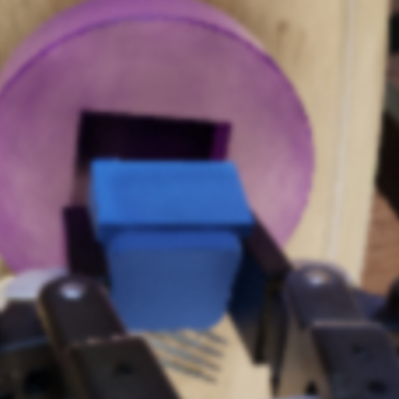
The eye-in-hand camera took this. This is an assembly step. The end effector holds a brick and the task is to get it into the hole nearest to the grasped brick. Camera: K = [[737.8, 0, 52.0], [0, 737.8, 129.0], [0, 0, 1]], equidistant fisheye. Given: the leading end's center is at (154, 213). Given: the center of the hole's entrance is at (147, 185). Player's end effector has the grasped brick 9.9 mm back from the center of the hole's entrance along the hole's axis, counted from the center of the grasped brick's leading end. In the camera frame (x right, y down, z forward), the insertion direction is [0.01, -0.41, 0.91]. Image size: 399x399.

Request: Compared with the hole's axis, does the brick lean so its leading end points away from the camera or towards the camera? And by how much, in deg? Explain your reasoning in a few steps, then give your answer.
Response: If it were straight, the brick would be seen about 32° from end-on
It's seen about 45° from end-on
Its rear end leans 45 - 32 = 13° away from the camera, so its leading end points towards the camera
Final answer: towards, 13°
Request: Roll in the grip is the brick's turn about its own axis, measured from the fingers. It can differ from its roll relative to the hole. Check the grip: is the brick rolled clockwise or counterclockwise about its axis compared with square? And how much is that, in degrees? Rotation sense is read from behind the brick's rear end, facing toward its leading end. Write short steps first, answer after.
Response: Across its leading end, its midline runs from (85, 213) to (221, 213)
Square in the fingers, that would run from (85, 215) to (221, 211)
So it's rolled about 2° clockwise
Final answer: clockwise, 2°
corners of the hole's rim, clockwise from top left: (79, 109), (233, 121), (207, 251), (66, 243)
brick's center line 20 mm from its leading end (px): (167, 279)
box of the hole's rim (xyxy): [66, 109, 233, 251]
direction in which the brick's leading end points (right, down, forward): [-0.04, -0.61, 0.79]
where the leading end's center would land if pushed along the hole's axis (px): (150, 192)
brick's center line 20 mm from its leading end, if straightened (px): (165, 263)
